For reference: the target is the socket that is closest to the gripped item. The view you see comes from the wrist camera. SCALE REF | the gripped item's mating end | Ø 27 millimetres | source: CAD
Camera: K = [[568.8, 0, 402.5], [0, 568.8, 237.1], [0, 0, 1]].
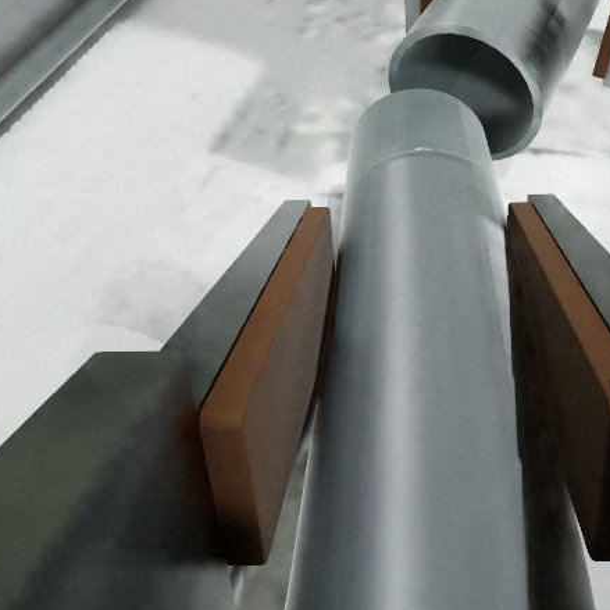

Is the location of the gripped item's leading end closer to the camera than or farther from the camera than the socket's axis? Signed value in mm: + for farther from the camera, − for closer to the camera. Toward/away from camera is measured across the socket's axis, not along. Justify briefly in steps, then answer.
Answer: Leading end at [418, 152], socket at [462, 98]
Gap along the axis ≈ 13.4 mm
Pushed straight in, it lands at [444, 109]
Its miss has a component of 19.1 px farther from the camera
Scale that way ≈ 3.55 px/mm
Offset = 19.1 / 3.55 = 5.4 mm
Answer: 5.4
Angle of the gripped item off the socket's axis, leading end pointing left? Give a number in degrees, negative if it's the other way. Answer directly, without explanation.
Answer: 16
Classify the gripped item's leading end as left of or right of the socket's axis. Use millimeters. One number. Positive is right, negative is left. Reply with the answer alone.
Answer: -1.9
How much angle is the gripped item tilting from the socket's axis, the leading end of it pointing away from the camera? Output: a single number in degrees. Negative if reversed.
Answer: 24
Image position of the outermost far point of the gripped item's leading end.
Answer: [395, 205]
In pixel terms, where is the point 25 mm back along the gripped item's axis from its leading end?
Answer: [419, 232]
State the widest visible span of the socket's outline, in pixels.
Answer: 146
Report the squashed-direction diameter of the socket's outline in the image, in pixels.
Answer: 110
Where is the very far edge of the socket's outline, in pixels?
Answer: [436, 139]
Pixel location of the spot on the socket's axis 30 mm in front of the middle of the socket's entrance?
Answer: [398, 205]
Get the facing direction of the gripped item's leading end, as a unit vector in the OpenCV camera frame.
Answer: [0.01, -0.63, 0.77]
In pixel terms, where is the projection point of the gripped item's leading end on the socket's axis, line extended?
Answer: [436, 142]
